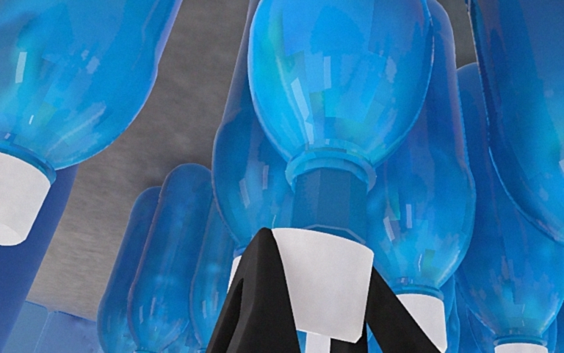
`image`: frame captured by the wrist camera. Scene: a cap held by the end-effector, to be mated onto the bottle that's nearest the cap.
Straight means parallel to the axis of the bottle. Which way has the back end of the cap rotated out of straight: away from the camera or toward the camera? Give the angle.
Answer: Away from the camera, 13°
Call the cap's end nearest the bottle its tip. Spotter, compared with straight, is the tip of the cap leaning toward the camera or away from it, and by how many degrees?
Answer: Toward the camera, 13°
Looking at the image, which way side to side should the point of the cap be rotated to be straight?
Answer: Left
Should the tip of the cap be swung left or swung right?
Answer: It should be swung left.
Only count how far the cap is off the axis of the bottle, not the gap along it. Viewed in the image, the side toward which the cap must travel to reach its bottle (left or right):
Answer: Right
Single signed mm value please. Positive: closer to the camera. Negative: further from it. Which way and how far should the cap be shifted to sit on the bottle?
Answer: -13.2
